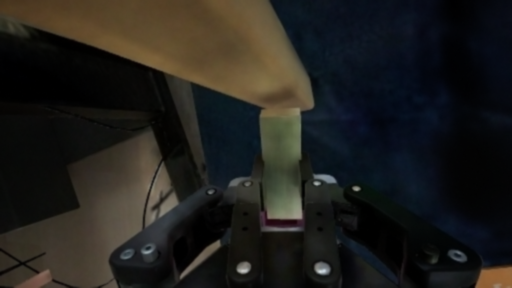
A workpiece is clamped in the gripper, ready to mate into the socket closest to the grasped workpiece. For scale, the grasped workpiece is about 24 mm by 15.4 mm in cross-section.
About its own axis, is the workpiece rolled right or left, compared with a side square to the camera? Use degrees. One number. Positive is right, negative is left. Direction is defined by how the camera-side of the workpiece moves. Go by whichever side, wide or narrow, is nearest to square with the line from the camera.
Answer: -3
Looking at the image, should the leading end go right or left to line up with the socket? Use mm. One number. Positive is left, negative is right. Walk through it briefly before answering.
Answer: Leading end at [284, 212], socket at [281, 217]
Gap along the axis ≈ 6.9 mm
Pushed straight in, it lands at [285, 219]
Its miss has a component of 3.9 px right
Scale that way ≈ 1.36 px/mm
Offset = 3.9 / 1.36 = 2.9 mm
Answer: 2.9
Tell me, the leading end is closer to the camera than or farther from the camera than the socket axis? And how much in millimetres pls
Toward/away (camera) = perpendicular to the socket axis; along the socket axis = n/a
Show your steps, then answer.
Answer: Leading end at [284, 212], socket at [281, 217]
Gap along the axis ≈ 6.9 mm
Pushed straight in, it lands at [285, 219]
Its miss has a component of 2.5 px closer to the camera
Scale that way ≈ 0.91 px/mm
Offset = 2.5 / 0.91 = 2.7 mm
Answer: 2.7 mm closer
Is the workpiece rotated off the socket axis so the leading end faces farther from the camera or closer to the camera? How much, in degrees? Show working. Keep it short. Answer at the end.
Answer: Leading end at [284, 212]
50 mm back along its center line: [281, 149]
If it were straight, that would be at [281, 150]
The difference has a component of 0.3 px farther from the camera
At about 0.69 px/mm, that's 0.3 / 0.69 = 0.4 mm
Its tail end leans asin(0.4 / 50) = 0° that way
Answer: 0°
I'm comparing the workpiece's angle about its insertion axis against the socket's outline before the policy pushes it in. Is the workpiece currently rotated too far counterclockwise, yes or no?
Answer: No.
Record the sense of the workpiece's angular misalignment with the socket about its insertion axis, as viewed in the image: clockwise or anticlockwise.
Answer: clockwise
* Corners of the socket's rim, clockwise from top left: [264, 211], [296, 209], [299, 224], [264, 225]
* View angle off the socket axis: 50°
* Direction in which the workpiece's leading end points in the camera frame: [0.08, 0.91, 0.41]
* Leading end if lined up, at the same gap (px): [280, 210]
